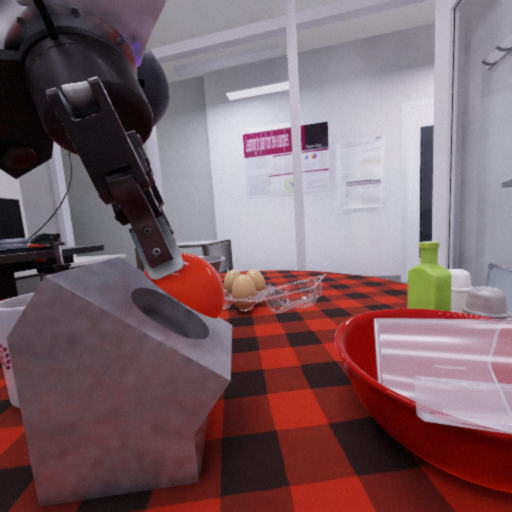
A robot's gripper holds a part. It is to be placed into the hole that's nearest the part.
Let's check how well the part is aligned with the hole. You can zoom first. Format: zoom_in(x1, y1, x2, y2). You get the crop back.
zoom_in(110, 220, 250, 360)
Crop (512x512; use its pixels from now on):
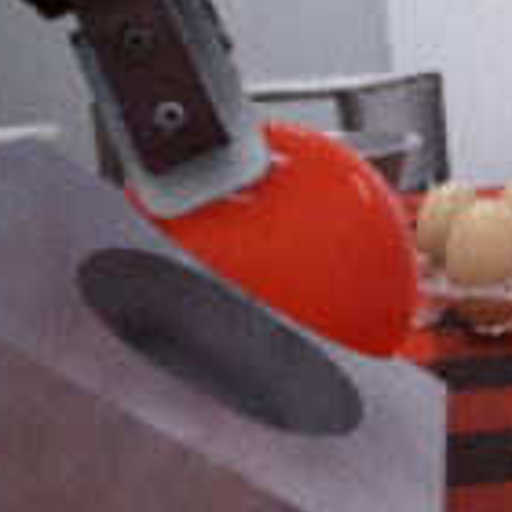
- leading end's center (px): (261, 273)
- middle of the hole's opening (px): (227, 340)
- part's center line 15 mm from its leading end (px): (307, 209)
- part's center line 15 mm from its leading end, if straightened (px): (304, 209)
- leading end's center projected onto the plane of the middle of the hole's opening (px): (218, 339)
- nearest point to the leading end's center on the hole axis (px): (270, 275)
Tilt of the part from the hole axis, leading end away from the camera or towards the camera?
towards
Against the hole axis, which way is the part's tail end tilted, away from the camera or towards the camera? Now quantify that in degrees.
7.6° away
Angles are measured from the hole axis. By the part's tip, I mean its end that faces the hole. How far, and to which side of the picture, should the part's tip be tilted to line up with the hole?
2.0° to the right
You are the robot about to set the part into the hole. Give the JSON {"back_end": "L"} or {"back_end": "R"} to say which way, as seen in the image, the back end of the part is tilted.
{"back_end": "R"}
